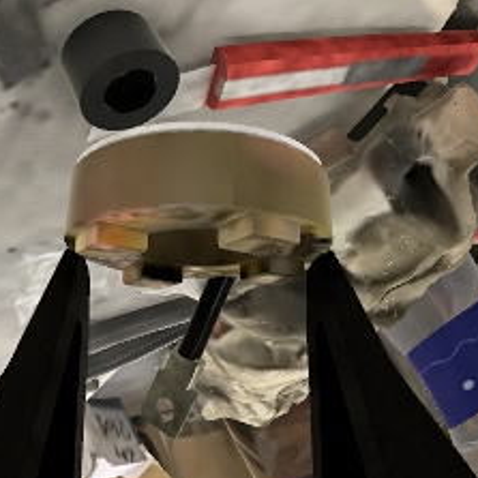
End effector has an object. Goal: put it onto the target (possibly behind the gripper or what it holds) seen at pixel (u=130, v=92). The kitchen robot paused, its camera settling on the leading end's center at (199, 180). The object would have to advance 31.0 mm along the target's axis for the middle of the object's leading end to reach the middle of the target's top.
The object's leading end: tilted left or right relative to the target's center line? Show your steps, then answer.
Leading end at (199, 180)
50 mm back along its center line: (196, 425)
If it were straight, that would be at (320, 391)
The difference has a component of 128.3 px left
At about 5.49 px/mm, that's 128.3 / 5.49 = 23.4 mm
Its tail end leans asin(23.4 / 50) = 28° that way, so its leading end points right
Final answer: right
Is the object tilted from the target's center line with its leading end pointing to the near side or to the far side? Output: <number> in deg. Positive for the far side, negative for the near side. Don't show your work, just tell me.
-6
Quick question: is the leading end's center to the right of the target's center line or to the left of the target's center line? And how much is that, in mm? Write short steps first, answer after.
Leading end at (199, 180), target at (130, 92)
Gap along the axis ≈ 31.0 mm
Pushed straight on, it lands at (144, 86)
Its miss has a component of 14.9 px right
Scale that way ≈ 4.13 px/mm
Offset = 14.9 / 4.13 = 3.6 mm
Final answer: 3.6 mm right
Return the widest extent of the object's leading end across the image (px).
248
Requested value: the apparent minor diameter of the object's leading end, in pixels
98
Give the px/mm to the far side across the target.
2.8
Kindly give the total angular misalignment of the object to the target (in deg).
29
